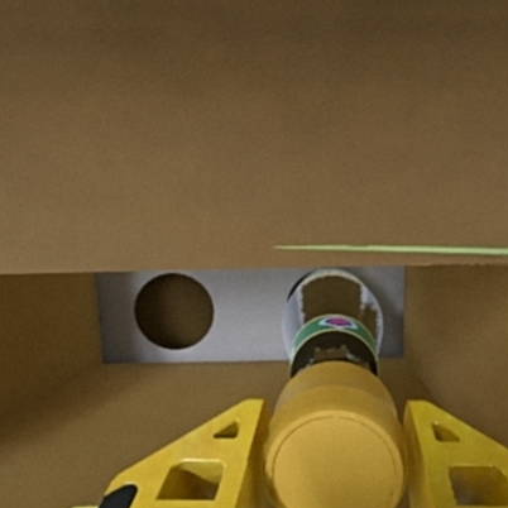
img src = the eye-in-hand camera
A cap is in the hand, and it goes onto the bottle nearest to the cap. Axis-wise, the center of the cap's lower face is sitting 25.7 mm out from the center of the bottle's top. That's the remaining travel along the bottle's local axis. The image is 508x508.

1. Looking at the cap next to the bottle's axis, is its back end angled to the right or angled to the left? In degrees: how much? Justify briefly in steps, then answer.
Leading end at (335, 419)
30 mm back along its center line: (334, 467)
If it were straight, that would be at (336, 465)
The difference has a component of 2.8 px to the left
At about 4.5 px/mm, that's 2.8 / 4.5 = 0.6 mm
Its back end leans asin(0.6 / 30) = 1° that way, so its leading end points to the right
Final answer: 1° left

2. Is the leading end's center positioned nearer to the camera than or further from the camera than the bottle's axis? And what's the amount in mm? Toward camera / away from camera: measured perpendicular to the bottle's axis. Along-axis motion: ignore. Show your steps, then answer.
Leading end at (335, 419), bottle at (335, 397)
Gap along the axis ≈ 25.7 mm
Pushed straight on, it lands at (334, 392)
Its miss has a component of 4.9 px nearer to the camera
Scale that way ≈ 2.9 px/mm
Offset = 4.9 / 2.9 = 1.7 mm
Final answer: 1.7 mm nearer

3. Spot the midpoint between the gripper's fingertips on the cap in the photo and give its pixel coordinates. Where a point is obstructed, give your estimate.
(334, 408)

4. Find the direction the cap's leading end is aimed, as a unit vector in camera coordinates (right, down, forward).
[0.03, -0.19, 0.98]

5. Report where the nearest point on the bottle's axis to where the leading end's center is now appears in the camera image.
(336, 424)
